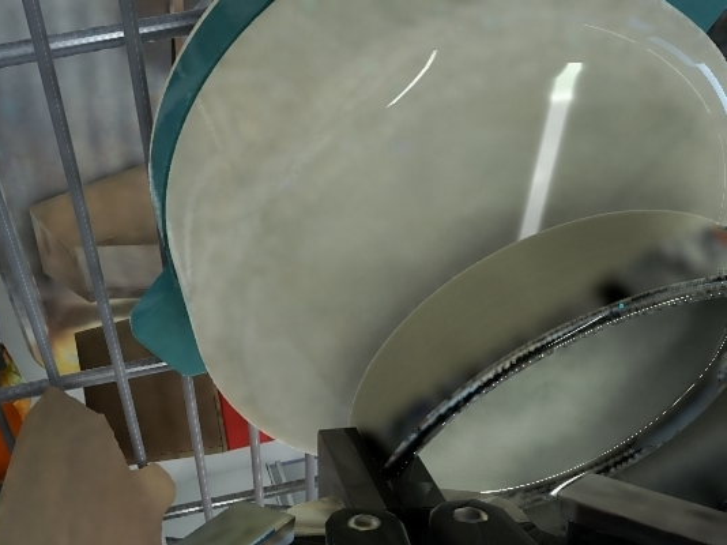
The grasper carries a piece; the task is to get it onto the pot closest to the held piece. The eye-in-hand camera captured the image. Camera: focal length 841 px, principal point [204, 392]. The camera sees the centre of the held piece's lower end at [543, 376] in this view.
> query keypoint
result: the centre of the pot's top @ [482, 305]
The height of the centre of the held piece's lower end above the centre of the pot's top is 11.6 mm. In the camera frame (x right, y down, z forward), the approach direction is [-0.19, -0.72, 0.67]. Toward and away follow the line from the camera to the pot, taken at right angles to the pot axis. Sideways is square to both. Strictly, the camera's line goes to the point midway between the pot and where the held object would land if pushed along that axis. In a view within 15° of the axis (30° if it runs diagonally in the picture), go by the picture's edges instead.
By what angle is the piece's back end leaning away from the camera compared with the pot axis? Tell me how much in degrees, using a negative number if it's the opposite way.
0

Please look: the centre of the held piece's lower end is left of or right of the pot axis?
right

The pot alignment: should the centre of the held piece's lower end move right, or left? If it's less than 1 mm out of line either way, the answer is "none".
left

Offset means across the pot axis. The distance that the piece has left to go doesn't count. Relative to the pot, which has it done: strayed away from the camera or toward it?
away
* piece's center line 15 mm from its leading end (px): [576, 429]
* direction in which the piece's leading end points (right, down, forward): [-0.19, -0.72, 0.67]
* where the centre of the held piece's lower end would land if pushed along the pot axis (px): [519, 340]
